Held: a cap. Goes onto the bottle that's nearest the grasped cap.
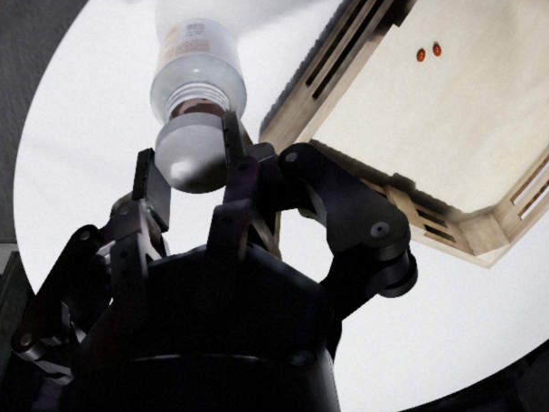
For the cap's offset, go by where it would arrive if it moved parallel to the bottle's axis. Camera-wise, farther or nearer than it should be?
Nearer

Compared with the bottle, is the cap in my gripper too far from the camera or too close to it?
It's too close to the camera.

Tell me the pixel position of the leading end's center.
(197, 148)

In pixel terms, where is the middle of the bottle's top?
(198, 124)

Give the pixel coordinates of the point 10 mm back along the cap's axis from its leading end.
(197, 161)

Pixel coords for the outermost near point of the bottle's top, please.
(198, 94)

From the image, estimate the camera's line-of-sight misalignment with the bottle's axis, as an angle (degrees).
32 deg

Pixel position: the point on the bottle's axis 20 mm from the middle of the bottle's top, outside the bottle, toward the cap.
(198, 145)

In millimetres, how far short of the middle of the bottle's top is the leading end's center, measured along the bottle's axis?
27 mm

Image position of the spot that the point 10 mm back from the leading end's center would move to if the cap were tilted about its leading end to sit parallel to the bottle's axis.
(197, 160)

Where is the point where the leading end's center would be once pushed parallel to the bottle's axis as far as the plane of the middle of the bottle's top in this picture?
(197, 118)
